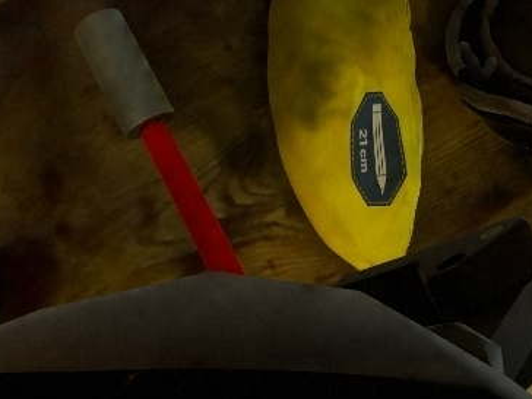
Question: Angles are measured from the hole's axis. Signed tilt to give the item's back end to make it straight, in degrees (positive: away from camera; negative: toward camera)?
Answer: +21°

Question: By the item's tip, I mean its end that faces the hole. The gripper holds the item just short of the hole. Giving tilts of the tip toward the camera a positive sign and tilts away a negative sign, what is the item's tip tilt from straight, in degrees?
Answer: -21°
